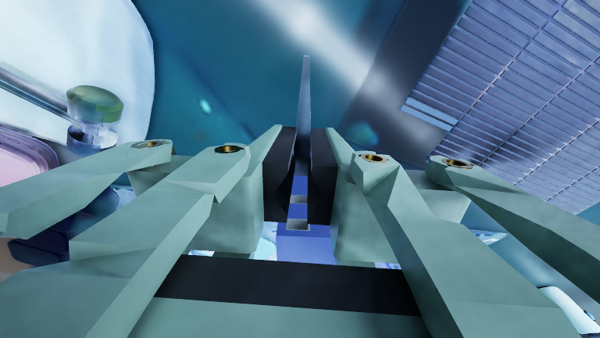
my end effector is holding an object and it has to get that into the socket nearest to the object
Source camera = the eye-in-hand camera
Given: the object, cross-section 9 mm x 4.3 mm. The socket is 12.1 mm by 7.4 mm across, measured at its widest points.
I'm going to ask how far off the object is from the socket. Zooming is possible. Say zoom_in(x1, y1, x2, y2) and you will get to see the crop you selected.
zoom_in(240, 110, 350, 220)
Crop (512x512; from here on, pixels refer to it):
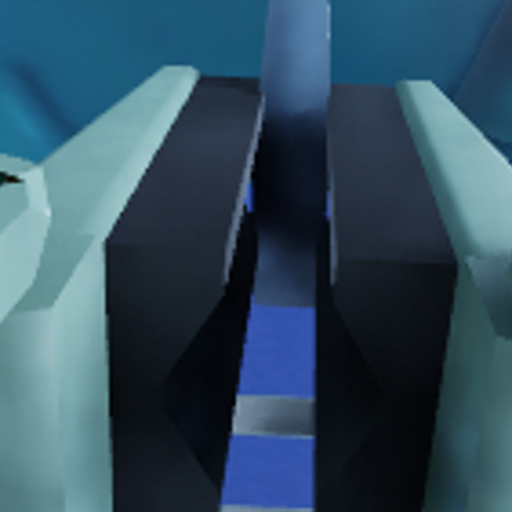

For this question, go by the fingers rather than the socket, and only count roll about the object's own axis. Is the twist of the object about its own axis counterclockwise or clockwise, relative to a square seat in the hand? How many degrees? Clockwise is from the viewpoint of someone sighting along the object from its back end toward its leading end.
0°

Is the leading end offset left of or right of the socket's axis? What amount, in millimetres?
Right, 0.7 mm

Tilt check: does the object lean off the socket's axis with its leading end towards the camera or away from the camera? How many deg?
Away, 5°

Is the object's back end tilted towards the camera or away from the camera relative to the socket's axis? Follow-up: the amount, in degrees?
Towards, 5°

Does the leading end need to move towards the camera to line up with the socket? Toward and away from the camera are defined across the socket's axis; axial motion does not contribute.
No

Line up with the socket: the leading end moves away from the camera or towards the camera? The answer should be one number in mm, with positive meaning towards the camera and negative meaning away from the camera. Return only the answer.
-2.2

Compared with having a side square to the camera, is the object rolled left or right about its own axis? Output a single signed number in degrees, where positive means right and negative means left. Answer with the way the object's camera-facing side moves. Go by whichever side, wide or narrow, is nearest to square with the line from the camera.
-1

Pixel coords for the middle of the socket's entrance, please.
(273, 415)

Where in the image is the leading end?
(285, 297)

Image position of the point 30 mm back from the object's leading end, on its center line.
(295, 85)

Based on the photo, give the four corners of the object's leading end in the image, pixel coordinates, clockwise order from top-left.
(255, 286), (316, 289), (316, 308), (252, 305)

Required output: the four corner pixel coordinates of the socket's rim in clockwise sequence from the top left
(234, 396), (314, 400), (315, 435), (231, 431)

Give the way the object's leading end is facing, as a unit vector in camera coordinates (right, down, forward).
[-0.03, 0.78, 0.63]

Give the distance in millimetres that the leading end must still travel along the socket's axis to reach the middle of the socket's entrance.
22.8 mm

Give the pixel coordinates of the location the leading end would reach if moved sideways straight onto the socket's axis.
(280, 287)

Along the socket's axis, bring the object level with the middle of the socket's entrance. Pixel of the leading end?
(278, 426)

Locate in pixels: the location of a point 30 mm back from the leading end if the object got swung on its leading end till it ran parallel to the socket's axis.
(297, 75)
